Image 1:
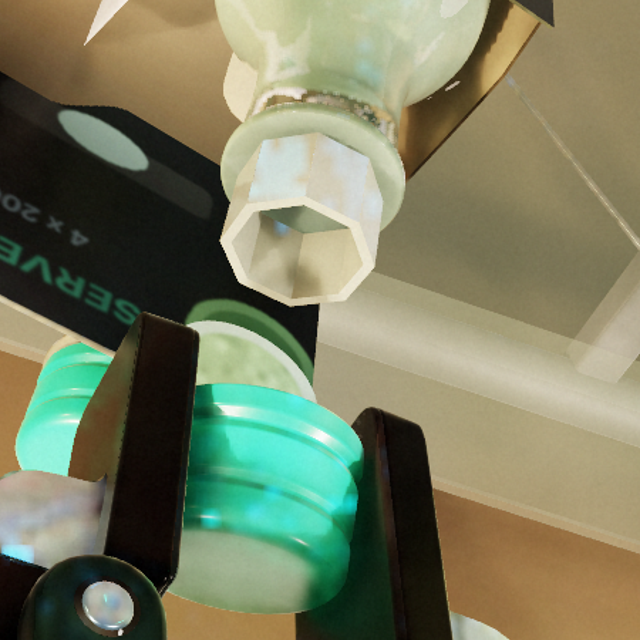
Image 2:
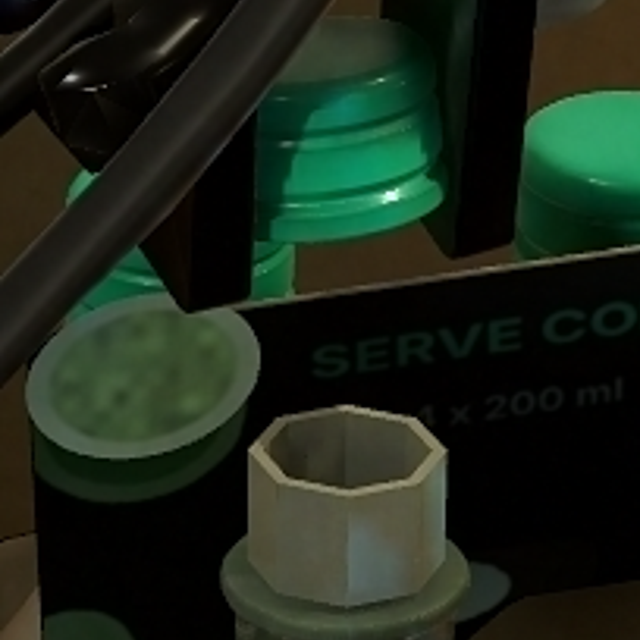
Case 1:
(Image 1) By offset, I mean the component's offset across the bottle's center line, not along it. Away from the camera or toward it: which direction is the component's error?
Away from the camera.

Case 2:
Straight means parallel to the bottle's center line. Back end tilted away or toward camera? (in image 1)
away

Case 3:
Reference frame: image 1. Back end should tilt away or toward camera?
toward

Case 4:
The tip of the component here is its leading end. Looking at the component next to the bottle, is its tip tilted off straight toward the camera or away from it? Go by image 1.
Its tip is tilted off toward the camera.
